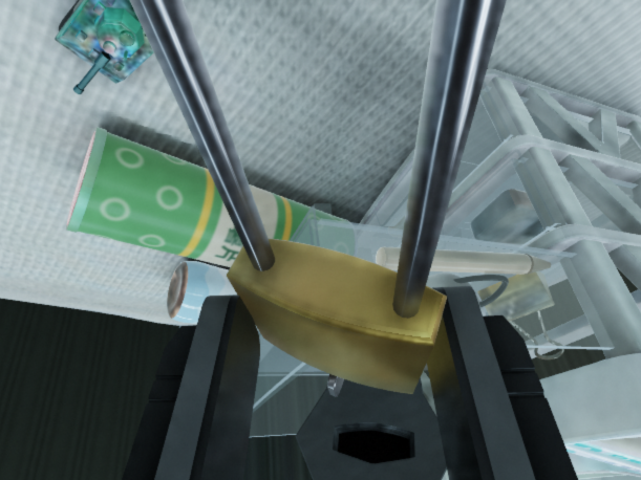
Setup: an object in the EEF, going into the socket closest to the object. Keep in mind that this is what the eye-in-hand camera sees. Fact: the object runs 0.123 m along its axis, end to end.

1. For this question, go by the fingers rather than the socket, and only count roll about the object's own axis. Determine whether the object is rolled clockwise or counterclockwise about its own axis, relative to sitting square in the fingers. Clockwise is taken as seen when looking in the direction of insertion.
Clockwise
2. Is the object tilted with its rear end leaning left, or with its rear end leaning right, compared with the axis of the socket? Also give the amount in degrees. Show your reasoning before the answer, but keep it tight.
Leading end at (343, 372)
50 mm back along its center line: (330, 291)
If it were straight, that would be at (323, 299)
The difference has a component of 7.6 px right
At about 5.8 px/mm, that's 7.6 / 5.8 = 1.3 mm
Its rear end leans asin(1.3 / 50) = 1° that way, so its leading end points left
Final answer: Right, 1°
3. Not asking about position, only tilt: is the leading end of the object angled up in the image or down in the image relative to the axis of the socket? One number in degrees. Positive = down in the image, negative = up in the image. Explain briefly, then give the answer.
Leading end at (343, 372)
50 mm back along its center line: (330, 291)
If it were straight, that would be at (323, 299)
The difference has a component of 7.0 px up in the image
At about 5.32 px/mm, that's 7.0 / 5.32 = 1.3 mm
Its rear end leans asin(1.3 / 50) = 1° that way, so its leading end points down in the image
Final answer: 1
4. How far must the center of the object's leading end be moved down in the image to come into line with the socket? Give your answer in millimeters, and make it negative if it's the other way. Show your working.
Leading end at (343, 372), socket at (373, 442)
Gap along the axis ≈ 114.0 mm
Pushed straight in, it lands at (358, 427)
Its miss has a component of 15.6 px up in the image
Scale that way ≈ 2.13 px/mm
Offset = 15.6 / 2.13 = 7.3 mm
Final answer: 7.3
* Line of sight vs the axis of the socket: 5°
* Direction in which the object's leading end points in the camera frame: [0.10, 0.53, 0.84]
